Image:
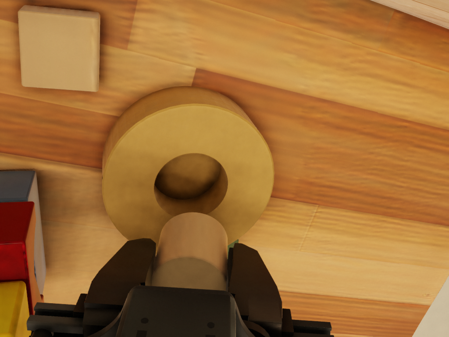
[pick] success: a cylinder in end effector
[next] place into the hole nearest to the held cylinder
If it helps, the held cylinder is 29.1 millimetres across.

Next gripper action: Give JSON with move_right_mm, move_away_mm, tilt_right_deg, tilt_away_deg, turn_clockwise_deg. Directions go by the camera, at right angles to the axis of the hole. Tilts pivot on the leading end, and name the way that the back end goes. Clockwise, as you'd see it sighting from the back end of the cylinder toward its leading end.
{"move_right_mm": 5.6, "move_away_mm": -16.0, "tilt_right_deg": 13, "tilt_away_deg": 1, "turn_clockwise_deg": 0}
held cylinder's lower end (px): (193, 239)
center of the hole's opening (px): (191, 187)
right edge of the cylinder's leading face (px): (226, 233)
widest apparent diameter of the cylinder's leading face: 67 px
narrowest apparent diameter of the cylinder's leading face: 54 px
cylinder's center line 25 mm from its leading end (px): (189, 279)
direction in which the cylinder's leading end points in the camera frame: [0.01, -0.49, 0.87]
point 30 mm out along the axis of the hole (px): (203, 223)
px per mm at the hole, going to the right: 2.2
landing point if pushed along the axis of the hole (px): (188, 219)
